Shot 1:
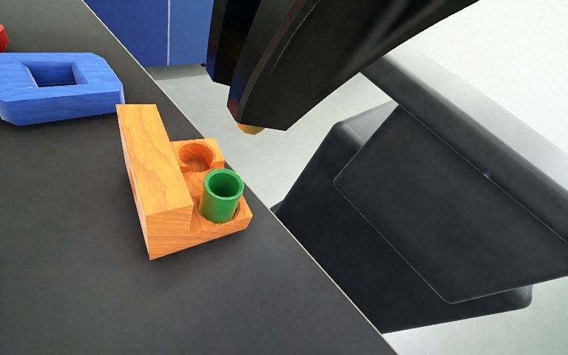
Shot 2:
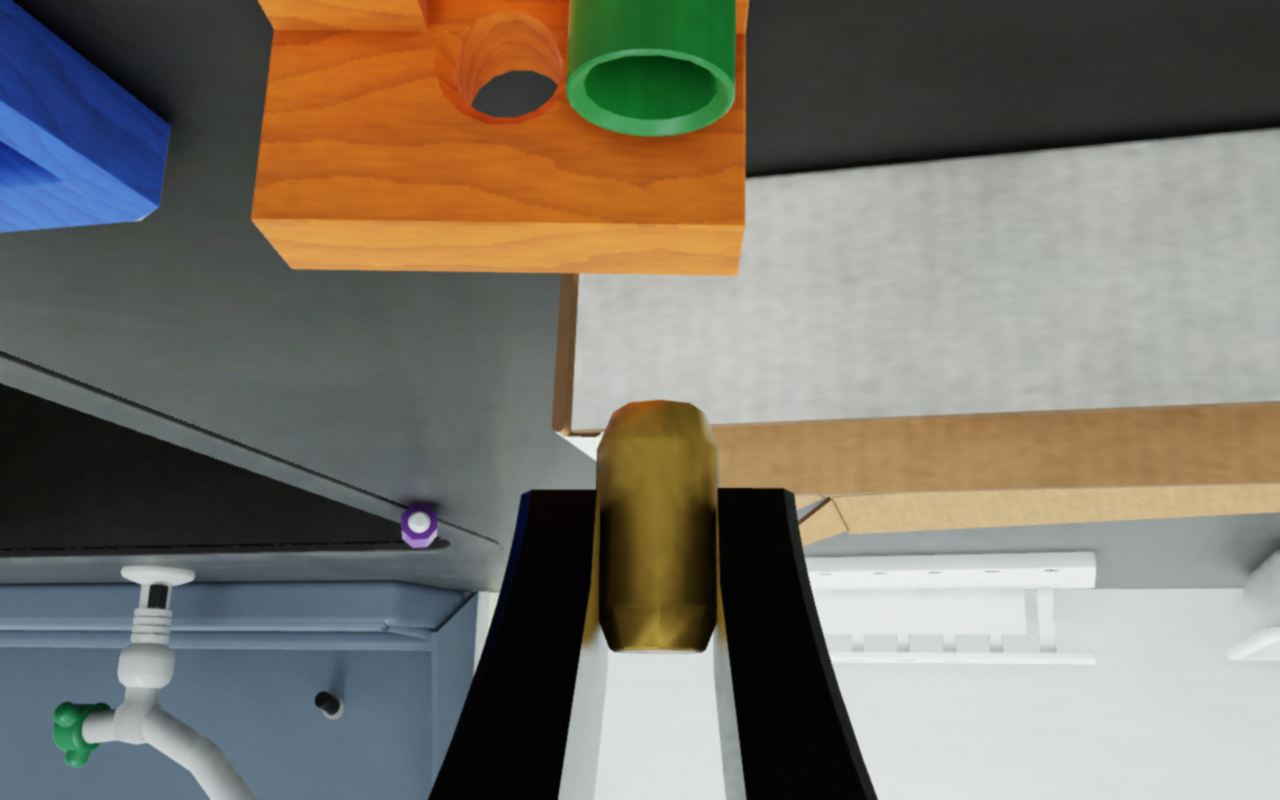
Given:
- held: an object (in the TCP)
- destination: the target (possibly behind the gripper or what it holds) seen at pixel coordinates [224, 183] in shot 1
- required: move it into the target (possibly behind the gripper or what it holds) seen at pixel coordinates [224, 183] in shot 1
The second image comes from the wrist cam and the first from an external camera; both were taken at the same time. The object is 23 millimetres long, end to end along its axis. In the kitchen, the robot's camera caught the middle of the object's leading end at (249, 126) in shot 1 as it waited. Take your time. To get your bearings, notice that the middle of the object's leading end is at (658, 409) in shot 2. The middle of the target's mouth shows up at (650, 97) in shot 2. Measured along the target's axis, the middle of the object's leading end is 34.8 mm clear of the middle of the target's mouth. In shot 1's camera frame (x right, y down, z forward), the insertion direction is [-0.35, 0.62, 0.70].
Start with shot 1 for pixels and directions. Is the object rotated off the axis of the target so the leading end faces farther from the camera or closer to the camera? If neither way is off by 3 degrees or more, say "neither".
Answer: neither
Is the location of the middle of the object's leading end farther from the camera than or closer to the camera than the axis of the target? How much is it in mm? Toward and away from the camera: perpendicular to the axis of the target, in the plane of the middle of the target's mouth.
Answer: 0.3 mm closer
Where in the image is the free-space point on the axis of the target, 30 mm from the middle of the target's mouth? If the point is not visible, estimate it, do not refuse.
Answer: (239, 134)
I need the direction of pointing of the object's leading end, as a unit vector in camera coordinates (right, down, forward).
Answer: [-0.35, 0.60, 0.72]
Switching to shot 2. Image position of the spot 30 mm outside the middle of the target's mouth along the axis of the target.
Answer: (642, 368)
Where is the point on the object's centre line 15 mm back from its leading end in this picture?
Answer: (658, 565)
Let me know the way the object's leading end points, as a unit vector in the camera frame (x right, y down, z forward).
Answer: [0.01, -0.97, 0.25]
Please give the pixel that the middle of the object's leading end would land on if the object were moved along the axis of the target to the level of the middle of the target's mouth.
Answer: (666, 87)
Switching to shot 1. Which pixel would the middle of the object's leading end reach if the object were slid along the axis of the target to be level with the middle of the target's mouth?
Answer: (230, 185)
